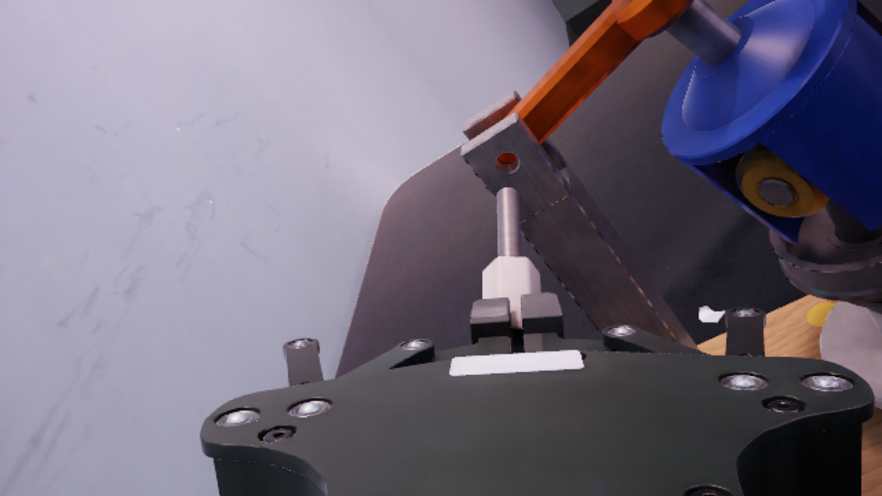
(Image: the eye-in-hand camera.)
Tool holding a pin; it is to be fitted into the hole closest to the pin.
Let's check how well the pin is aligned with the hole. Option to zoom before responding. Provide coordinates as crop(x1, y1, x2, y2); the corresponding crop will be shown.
crop(390, 90, 580, 280)
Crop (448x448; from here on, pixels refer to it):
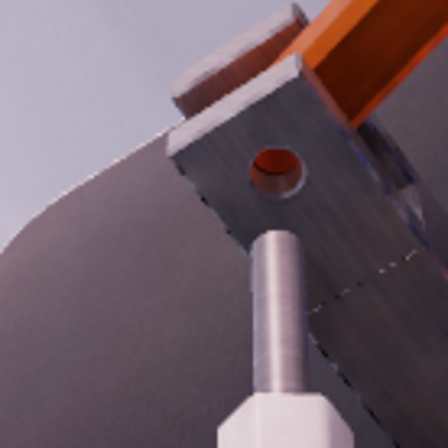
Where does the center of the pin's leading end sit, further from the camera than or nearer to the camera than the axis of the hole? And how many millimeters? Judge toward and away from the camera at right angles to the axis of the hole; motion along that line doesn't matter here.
0.2 mm nearer
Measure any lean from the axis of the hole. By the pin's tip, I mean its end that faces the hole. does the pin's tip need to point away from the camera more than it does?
yes
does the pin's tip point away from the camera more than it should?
no
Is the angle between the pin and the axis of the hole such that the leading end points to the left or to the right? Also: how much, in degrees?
0°
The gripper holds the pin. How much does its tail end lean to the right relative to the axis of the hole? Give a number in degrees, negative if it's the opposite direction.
0
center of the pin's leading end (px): (277, 243)
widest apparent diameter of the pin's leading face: 52 px
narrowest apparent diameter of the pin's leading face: 37 px
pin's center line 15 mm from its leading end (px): (281, 338)
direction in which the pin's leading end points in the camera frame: [0.04, -0.74, 0.67]
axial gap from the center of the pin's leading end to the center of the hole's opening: 18.2 mm
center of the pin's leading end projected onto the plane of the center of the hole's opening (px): (275, 171)
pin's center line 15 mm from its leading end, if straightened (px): (279, 312)
